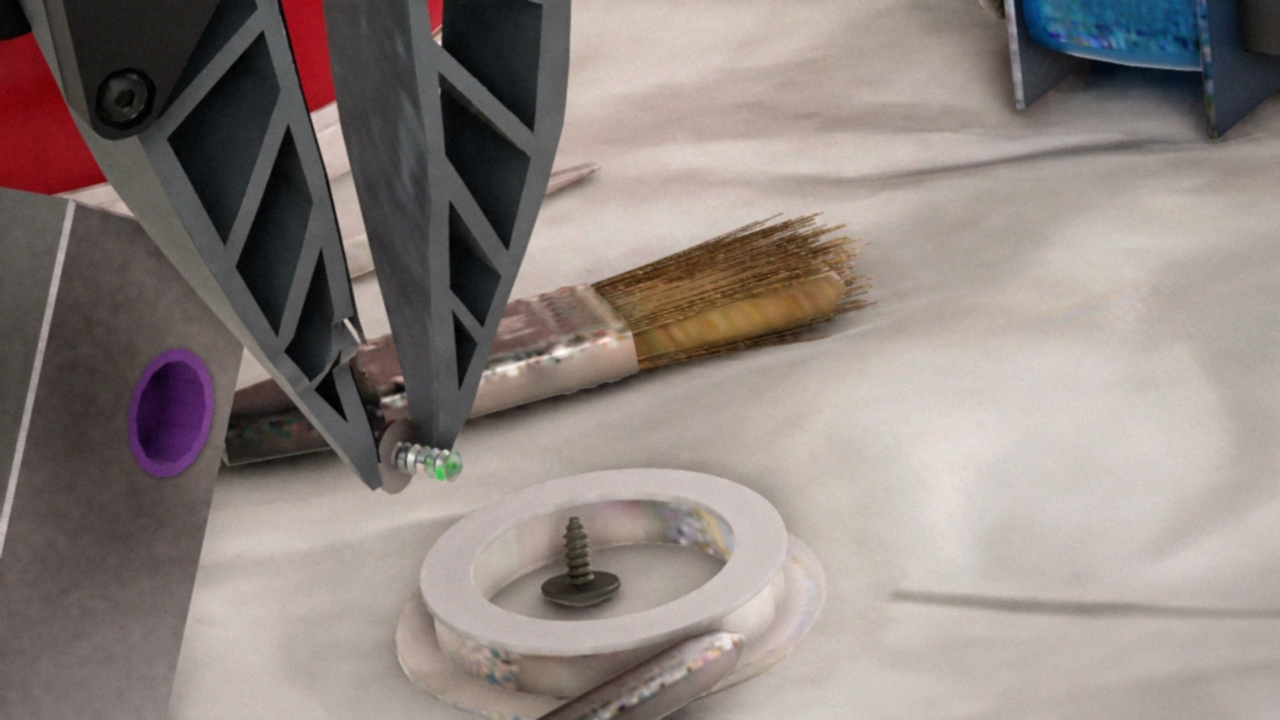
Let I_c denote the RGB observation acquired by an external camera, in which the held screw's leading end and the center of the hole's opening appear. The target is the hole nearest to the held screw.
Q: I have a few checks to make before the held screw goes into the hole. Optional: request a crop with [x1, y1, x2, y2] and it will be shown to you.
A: [110, 180, 650, 720]
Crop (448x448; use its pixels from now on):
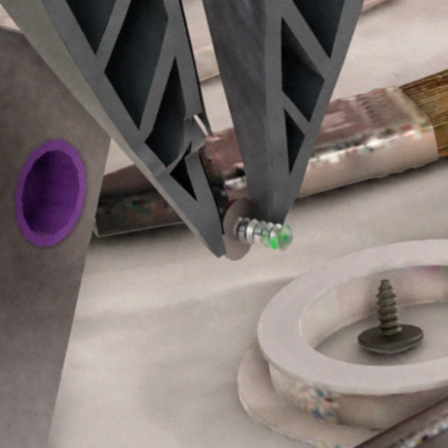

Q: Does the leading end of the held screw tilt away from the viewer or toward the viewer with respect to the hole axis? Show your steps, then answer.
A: If it were straight, the held screw would be seen about 54° from end-on
It's seen about 58° from end-on
Its rear end leans 58 - 54 = 4° away from the viewer, so its leading end points toward the viewer
=> toward

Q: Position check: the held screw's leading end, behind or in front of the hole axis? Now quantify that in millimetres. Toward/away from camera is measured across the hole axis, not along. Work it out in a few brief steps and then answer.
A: Leading end at [225, 226], hole at [50, 193]
Gap along the axis ≈ 24.8 mm
Pushed straight in, it lands at [76, 197]
Its miss has a component of 25.5 px away from the viewer
Scale that way ≈ 4.77 px/mm
Offset = 25.5 / 4.77 = 5.3 mm
=> 5.3 mm behind

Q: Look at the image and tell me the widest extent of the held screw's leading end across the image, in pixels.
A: 61

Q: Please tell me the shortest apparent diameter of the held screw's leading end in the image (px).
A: 32

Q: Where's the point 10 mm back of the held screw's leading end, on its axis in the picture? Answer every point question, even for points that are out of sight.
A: [290, 239]

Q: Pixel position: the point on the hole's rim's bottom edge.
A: [42, 236]

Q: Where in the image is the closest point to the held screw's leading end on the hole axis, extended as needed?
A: [200, 222]

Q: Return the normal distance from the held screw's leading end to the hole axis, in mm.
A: 5.4
